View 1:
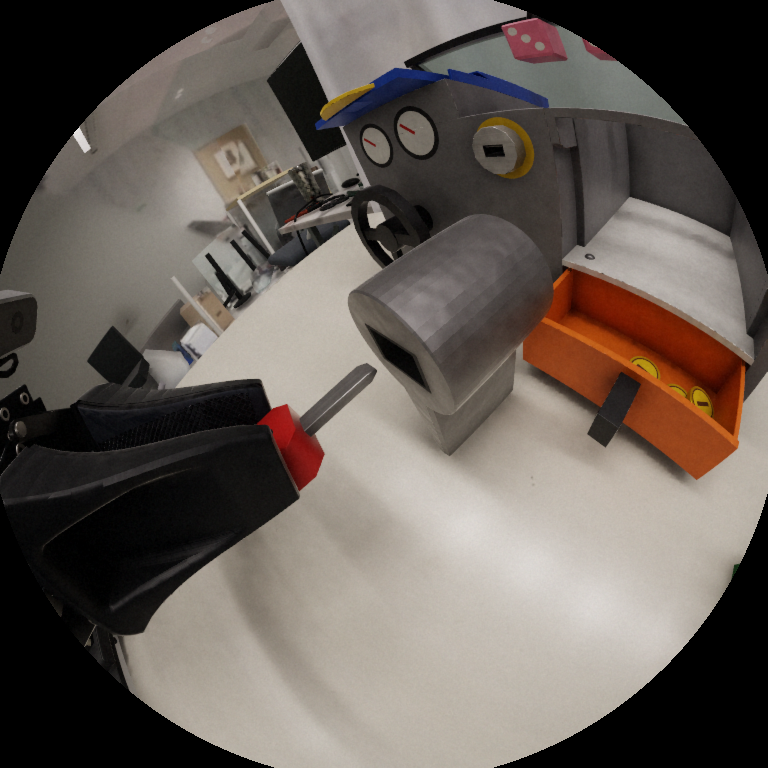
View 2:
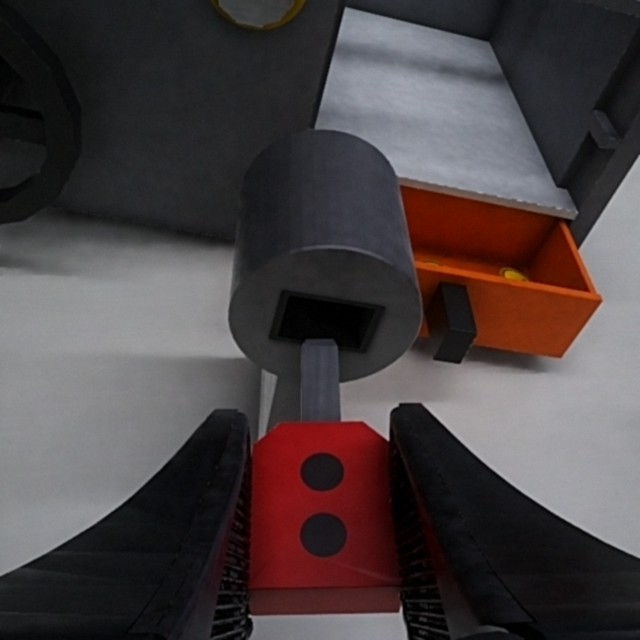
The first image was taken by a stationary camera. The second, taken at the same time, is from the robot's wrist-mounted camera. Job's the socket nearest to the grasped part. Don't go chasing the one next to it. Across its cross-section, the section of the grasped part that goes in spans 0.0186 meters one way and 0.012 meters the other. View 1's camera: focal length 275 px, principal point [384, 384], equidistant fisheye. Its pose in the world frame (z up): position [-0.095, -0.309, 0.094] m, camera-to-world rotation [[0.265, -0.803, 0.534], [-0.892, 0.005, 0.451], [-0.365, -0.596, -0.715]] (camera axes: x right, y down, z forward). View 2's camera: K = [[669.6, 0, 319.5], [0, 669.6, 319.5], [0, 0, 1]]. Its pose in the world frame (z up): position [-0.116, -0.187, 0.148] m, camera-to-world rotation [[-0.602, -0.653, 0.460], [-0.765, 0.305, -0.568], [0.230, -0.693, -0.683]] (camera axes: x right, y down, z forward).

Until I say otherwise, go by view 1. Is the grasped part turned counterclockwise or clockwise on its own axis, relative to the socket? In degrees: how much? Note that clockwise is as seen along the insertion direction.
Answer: counterclockwise, 14°

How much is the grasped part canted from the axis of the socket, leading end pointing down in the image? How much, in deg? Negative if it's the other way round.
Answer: -1

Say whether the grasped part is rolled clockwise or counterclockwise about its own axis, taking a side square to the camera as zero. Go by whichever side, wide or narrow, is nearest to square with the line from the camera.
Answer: clockwise

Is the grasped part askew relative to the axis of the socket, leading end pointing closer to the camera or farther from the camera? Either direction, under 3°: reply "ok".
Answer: ok

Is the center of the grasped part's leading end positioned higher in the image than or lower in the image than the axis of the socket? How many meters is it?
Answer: higher, 0.0025 m

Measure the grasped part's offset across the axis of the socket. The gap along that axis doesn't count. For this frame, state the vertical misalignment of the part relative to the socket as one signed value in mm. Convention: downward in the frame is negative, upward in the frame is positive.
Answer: +2.5 mm
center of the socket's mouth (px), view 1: [397, 357]
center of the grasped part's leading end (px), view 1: [372, 366]
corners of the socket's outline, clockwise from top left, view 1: [369, 327], [412, 355], [426, 388], [385, 358]
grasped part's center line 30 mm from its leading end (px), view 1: [294, 436]
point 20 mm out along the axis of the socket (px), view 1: [344, 402]
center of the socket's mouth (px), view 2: [325, 323]
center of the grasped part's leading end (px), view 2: [319, 340]
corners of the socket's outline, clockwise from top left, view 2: [289, 295], [376, 309], [359, 348], [277, 336]
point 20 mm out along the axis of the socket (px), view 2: [328, 389]
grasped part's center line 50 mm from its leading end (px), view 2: [323, 555]
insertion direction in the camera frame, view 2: [-0.03, -0.71, 0.71]
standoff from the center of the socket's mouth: 0.0073 m
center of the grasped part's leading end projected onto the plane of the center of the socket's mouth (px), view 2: [318, 317]
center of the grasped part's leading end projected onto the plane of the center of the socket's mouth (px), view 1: [391, 350]
